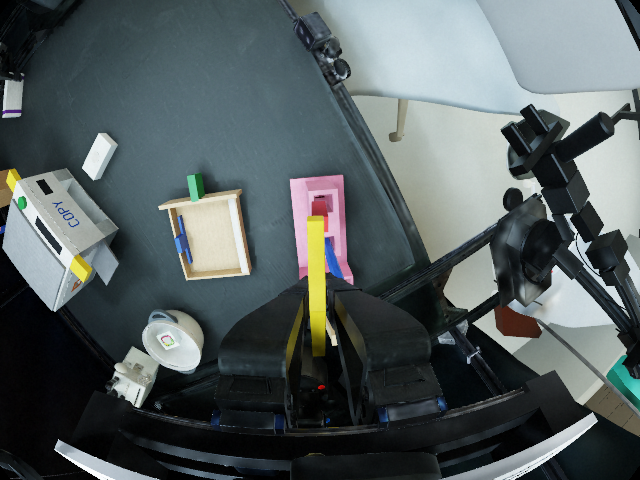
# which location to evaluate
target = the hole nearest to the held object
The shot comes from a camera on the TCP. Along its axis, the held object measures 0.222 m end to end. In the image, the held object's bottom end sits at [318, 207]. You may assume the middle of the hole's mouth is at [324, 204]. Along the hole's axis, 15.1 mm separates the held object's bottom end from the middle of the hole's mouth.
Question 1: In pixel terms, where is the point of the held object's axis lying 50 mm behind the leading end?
[319, 221]
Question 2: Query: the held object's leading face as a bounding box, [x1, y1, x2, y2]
[311, 200, 325, 214]
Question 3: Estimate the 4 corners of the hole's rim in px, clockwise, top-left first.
[313, 195], [332, 194], [334, 212], [315, 214]
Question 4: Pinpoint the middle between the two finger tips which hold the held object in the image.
[316, 280]
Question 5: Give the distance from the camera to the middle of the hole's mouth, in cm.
31.3 cm
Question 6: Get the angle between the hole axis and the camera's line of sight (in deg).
14°
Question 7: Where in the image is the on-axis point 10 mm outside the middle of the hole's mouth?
[325, 206]
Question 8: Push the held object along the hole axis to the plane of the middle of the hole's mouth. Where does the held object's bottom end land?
[317, 204]
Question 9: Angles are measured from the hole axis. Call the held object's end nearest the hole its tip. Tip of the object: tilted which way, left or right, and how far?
4° to the right
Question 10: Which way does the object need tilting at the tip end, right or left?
Left
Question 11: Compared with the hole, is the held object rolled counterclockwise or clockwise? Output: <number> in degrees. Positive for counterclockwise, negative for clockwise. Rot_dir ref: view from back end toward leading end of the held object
-3
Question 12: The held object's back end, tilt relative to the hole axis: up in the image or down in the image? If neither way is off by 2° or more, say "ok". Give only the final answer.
ok
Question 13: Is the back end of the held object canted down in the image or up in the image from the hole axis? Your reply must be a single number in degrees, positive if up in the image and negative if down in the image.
-1
